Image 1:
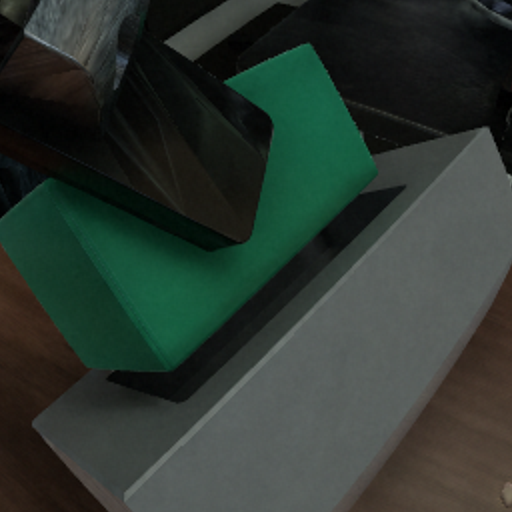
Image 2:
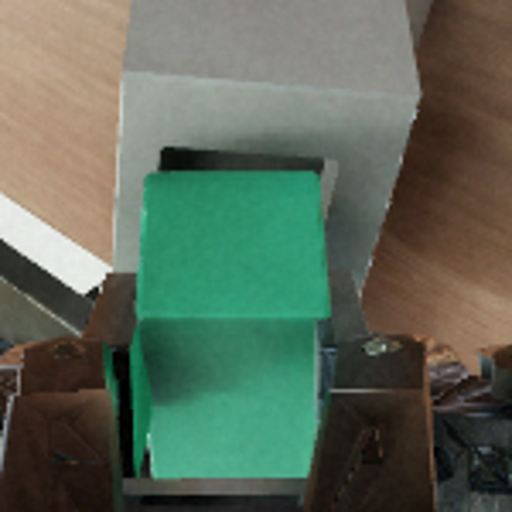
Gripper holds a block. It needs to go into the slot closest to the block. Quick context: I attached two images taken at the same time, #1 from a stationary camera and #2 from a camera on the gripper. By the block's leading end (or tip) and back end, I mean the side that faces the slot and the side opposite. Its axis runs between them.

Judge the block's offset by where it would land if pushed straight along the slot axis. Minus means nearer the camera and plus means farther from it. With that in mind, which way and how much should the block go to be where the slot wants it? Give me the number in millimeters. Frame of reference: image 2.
+2 mm

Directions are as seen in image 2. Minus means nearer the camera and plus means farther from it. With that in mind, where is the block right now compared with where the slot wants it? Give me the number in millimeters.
-2 mm

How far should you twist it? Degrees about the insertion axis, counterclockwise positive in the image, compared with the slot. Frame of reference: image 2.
-6

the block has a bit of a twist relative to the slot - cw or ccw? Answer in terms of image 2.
ccw

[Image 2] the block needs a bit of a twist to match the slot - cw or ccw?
cw
